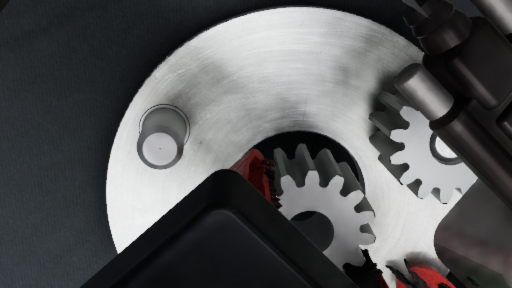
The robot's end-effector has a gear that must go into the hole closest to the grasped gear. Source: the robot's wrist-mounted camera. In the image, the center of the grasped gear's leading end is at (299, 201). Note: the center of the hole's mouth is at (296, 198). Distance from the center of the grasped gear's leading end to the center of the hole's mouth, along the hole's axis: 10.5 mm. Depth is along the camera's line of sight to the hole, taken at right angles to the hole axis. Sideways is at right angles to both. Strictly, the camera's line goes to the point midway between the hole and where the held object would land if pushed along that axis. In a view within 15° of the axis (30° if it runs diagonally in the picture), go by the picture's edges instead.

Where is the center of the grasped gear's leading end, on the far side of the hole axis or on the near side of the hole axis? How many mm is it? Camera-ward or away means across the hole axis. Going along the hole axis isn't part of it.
near side, 3 mm
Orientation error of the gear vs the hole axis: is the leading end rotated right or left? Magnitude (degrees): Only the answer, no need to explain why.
right, 2°
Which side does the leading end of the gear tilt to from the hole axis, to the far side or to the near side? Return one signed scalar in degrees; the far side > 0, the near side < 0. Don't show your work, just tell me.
-1
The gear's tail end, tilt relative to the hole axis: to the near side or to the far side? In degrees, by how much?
far side, 1°
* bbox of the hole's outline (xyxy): [227, 131, 364, 260]
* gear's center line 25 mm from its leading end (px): (308, 232)
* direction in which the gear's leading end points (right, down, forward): [-0.06, -0.30, 0.95]
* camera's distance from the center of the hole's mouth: 22.7 cm
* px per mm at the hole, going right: 2.7
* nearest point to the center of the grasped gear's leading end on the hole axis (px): (300, 208)
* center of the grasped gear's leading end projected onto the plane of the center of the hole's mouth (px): (294, 190)
